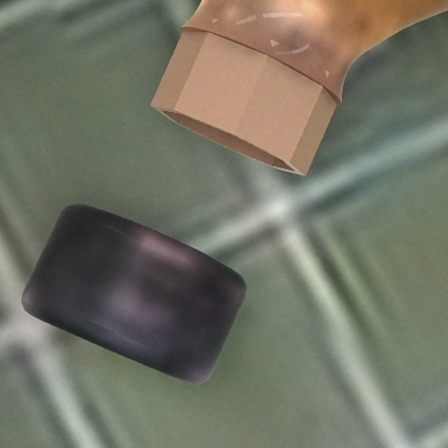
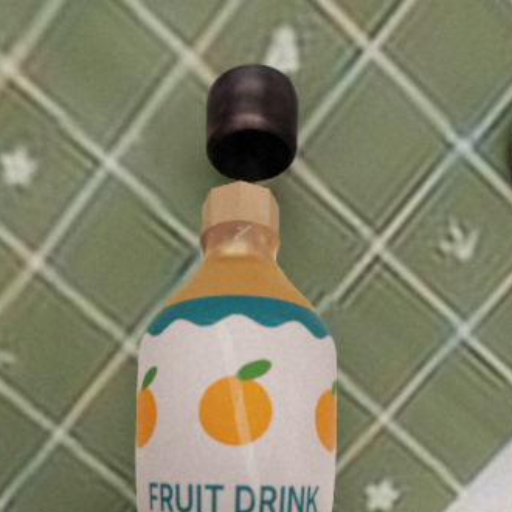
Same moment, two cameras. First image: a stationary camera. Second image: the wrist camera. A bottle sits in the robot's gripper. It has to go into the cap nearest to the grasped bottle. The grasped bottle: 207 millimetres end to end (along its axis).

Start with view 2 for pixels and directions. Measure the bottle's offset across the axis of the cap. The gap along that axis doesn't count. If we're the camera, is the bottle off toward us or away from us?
toward us
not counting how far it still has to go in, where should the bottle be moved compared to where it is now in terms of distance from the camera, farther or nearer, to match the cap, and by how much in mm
farther, 4.8 mm
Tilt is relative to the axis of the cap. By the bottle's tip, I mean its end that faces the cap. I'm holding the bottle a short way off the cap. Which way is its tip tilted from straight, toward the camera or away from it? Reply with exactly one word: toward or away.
away
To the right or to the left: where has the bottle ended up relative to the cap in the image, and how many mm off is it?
To the left, 3.2 mm
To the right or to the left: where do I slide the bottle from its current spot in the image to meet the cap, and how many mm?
To the right, 3.2 mm
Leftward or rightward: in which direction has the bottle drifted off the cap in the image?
Leftward
